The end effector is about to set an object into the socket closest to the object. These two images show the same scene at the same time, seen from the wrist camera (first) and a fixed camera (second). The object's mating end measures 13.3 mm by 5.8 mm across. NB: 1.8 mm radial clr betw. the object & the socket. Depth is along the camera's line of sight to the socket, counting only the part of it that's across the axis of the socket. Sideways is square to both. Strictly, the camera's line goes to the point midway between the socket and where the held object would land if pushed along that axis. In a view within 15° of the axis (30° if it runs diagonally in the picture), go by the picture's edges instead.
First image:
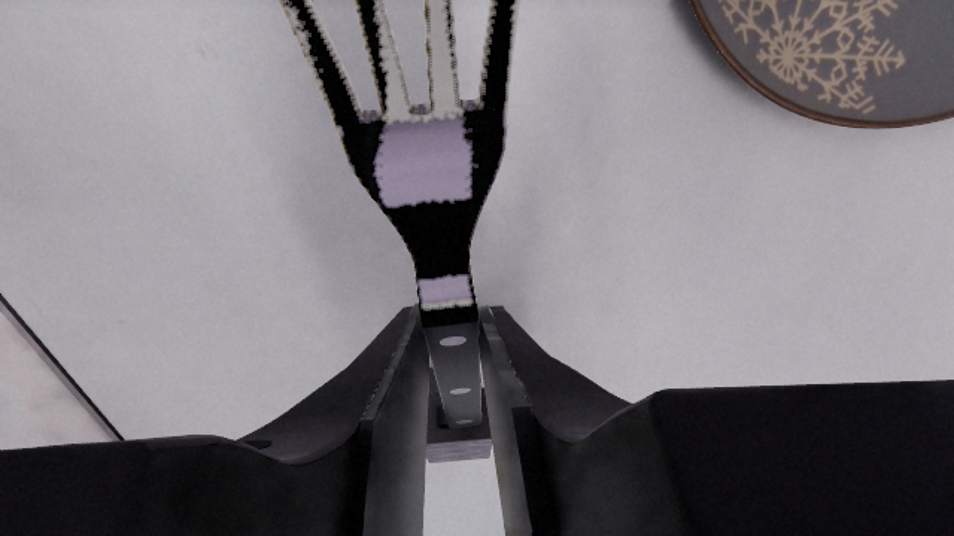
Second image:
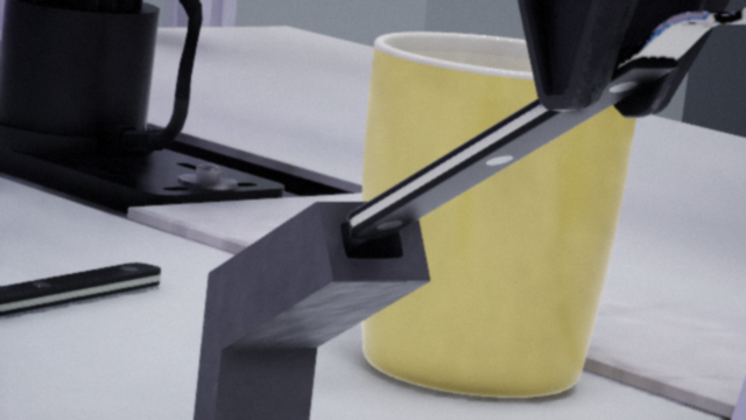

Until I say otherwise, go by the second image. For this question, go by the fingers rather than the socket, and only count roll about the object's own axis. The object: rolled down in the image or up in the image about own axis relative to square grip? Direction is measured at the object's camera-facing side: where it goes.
Down
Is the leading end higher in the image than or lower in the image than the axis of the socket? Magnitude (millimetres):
3.6 mm higher
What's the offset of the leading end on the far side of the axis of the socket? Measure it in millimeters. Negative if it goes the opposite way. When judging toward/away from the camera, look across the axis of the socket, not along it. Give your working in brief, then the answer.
Leading end at [360, 230], socket at [371, 240]
Gap along the axis ≈ 0.5 mm
Pushed straight in, it lands at [359, 230]
Its miss has a component of 5.3 px toward the camera
Scale that way ≈ 3.28 px/mm
Offset = 5.3 / 3.28 = 1.6 mm
Final answer: -1.6
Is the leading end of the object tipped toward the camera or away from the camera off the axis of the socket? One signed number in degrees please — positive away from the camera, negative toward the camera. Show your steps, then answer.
If it were straight, the object would be seen about 37° from end-on
It's seen about 38° from end-on
Its tail end leans 38 - 37 = 1° away from the camera, so its leading end points toward the camera
Final answer: -1
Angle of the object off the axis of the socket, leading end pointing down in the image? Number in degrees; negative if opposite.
-1
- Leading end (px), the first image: [464, 420]
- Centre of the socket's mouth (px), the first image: [456, 415]
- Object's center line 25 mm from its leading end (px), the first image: [462, 406]
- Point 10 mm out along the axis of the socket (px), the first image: [456, 410]
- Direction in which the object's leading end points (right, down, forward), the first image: [0.01, 0.43, 0.90]
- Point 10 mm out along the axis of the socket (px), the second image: [393, 226]
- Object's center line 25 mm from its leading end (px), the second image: [416, 196]
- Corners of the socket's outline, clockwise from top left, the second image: [339, 222], [397, 222], [404, 258], [346, 258]
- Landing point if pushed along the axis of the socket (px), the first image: [464, 421]
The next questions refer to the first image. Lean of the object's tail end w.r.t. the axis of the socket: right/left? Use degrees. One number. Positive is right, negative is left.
-1
